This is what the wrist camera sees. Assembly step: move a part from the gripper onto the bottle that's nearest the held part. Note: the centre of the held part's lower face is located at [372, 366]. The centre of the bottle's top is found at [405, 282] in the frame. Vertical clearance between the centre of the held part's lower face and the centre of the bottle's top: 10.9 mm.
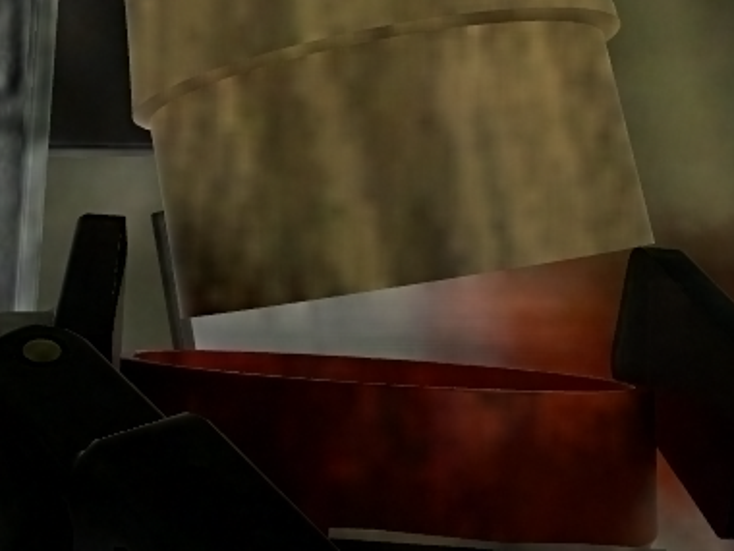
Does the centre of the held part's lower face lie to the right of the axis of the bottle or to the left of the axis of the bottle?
Left

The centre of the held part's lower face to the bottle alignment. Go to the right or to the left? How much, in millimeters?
Right, 7.1 mm

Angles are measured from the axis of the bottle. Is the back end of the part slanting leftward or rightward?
It slants leftward.

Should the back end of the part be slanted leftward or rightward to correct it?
It should be slanted rightward.
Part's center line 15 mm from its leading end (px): [370, 475]
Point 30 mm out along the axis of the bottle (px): [448, 493]
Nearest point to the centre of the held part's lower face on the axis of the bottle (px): [420, 357]
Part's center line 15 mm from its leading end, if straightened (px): [393, 474]
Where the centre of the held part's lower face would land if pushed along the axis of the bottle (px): [357, 290]
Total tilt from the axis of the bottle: 12.3 degrees
